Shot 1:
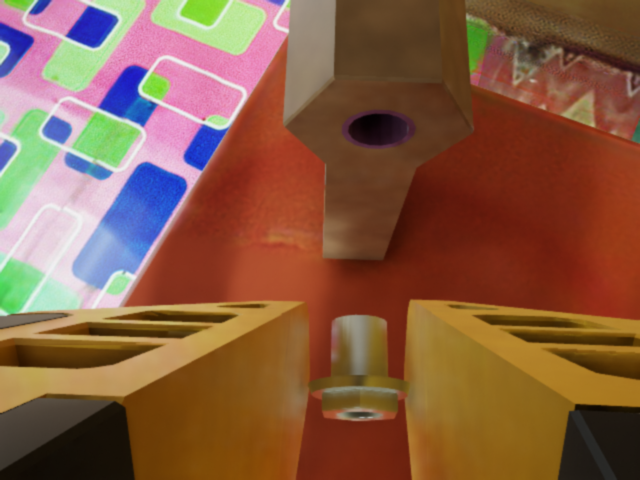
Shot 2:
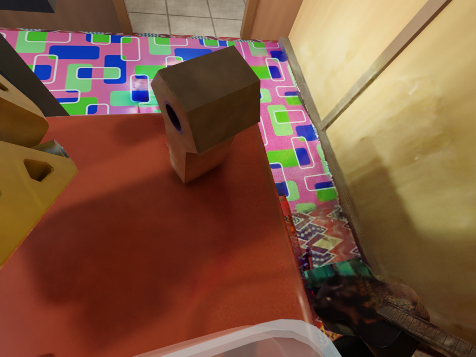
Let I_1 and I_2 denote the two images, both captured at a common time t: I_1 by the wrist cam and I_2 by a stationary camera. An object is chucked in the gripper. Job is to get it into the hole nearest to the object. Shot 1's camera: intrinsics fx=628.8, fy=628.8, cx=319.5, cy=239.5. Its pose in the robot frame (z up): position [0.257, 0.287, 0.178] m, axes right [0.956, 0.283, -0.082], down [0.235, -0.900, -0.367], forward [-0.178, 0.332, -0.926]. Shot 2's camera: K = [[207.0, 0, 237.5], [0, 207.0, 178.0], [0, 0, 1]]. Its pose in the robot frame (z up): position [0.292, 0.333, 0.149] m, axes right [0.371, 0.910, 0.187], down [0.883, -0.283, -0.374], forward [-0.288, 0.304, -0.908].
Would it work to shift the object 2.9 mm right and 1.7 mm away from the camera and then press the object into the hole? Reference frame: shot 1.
Not yet. Tilt the object's rear end 2 deg away from the camera, pivoting on its leading end. Then make that move, and push it straight in.
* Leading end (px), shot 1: (359, 322)
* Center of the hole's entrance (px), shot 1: (378, 130)
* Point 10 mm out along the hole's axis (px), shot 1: (378, 184)
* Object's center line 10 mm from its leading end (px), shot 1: (359, 393)
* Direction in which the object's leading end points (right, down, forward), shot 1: [0.02, -0.92, 0.40]
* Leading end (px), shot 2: (63, 152)
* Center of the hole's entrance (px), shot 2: (173, 118)
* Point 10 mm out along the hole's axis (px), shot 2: (146, 129)
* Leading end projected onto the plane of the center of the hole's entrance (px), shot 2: (168, 108)
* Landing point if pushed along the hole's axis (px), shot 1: (360, 124)
